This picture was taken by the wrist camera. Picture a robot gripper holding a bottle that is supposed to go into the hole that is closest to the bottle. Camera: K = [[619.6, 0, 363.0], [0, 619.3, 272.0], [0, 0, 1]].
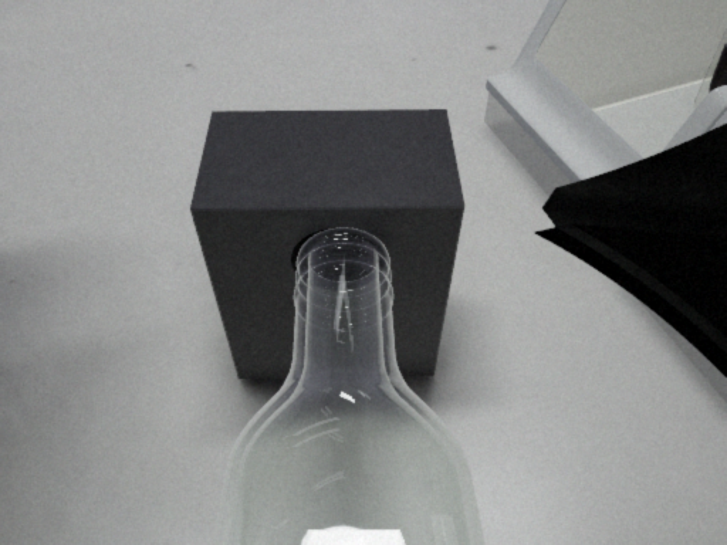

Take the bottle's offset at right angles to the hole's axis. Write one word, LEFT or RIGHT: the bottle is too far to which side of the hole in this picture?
RIGHT
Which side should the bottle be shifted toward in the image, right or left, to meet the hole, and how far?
Left, 1.7 mm
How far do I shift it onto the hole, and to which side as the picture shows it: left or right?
1.7 mm to the left
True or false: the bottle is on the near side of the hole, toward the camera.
True
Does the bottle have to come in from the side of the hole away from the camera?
No
